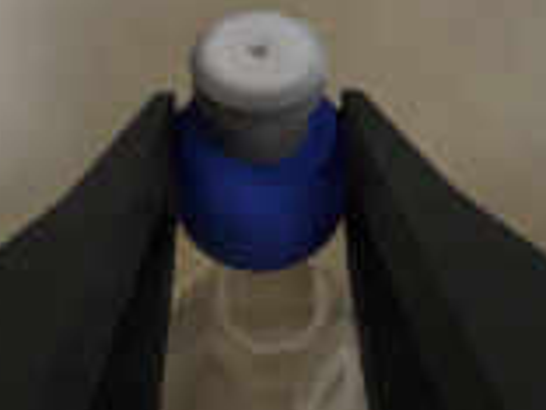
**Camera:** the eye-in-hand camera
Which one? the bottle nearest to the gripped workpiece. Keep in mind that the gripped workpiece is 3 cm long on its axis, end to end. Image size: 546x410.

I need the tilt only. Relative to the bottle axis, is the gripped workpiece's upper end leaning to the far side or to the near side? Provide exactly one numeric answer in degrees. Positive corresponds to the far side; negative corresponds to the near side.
6.0
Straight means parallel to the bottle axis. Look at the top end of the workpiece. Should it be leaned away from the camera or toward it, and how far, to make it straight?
Toward the camera, 6.0 degrees
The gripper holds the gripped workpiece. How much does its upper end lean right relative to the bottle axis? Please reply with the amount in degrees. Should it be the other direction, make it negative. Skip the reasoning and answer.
-1.0
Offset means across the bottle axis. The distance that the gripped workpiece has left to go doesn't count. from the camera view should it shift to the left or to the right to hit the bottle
to the right
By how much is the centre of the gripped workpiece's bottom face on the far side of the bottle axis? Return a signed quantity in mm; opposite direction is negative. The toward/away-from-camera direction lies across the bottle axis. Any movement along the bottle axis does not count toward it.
2.2
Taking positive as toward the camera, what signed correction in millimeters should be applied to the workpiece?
+2.2 mm
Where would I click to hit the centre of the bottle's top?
(272, 292)
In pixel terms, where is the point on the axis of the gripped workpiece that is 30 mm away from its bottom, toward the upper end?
(257, 51)
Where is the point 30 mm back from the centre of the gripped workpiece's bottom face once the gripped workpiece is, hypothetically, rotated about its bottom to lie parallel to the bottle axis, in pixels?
(261, 70)
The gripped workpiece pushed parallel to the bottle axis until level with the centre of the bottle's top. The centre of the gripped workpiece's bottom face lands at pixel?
(258, 280)
